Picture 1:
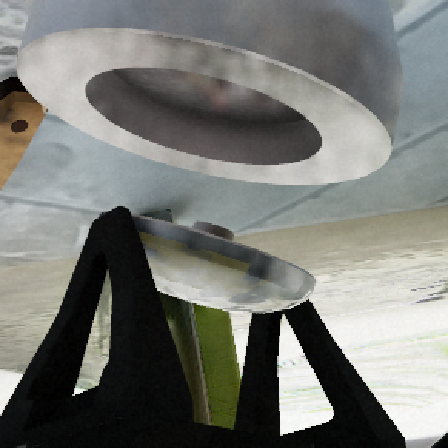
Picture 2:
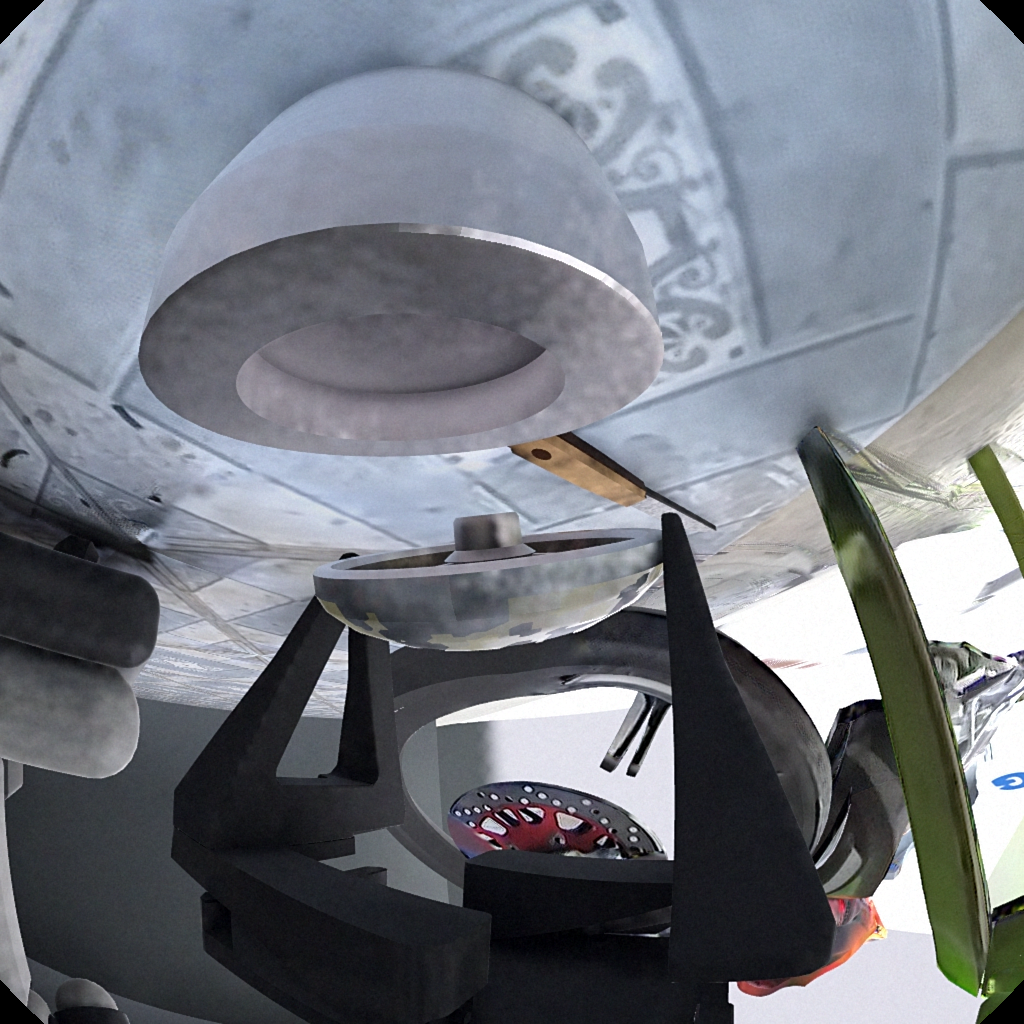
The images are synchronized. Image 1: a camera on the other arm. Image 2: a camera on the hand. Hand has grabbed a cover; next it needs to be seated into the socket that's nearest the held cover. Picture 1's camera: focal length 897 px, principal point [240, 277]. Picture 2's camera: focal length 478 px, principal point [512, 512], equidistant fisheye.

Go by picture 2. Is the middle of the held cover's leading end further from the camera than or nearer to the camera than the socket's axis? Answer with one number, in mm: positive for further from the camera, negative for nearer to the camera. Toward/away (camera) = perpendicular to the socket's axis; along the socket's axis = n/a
-5.7
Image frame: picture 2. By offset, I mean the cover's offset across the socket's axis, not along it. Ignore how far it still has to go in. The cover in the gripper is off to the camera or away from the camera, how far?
To the camera, 5.7 mm.
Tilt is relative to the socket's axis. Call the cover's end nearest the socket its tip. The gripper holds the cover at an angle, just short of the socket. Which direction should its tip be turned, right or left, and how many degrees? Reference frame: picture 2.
Right, 4 degrees
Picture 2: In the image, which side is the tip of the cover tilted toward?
Left
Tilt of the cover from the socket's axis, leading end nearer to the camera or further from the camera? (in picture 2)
Nearer
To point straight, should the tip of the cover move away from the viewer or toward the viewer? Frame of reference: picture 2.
away
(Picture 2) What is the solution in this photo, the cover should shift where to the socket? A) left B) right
A
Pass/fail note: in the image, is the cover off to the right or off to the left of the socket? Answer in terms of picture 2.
Off to the right
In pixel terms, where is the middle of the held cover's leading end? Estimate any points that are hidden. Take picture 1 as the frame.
[214, 227]
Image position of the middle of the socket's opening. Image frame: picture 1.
[203, 121]
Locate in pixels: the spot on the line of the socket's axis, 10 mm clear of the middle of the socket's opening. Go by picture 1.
[197, 150]
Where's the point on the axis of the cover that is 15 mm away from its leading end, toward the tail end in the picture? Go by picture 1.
[201, 269]
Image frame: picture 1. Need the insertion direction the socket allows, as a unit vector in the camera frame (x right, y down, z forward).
[0.21, -0.96, 0.17]
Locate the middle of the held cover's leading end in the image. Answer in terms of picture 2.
[485, 514]
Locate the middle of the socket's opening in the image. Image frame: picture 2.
[400, 396]
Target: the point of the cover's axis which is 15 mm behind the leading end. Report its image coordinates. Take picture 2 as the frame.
[493, 582]
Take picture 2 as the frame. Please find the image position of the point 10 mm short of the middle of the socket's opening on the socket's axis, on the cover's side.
[400, 436]
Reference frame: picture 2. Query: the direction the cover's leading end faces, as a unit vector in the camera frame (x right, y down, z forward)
[-0.11, -0.99, 0.01]
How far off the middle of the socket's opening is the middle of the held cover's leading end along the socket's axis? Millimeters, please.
30.0 mm
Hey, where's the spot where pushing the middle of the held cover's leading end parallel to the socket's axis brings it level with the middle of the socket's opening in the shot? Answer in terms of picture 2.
[479, 385]
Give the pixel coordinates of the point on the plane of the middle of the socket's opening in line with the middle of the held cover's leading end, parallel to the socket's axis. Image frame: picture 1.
[233, 144]
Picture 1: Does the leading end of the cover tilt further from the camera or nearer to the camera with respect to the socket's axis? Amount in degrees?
5 degrees nearer
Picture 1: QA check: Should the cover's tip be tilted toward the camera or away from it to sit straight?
The tip should be tilted 5° away from the camera.
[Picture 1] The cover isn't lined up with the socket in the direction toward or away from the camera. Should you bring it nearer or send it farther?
Nearer
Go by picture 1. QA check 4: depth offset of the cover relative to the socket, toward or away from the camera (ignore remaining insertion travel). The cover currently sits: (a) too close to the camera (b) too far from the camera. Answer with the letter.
b
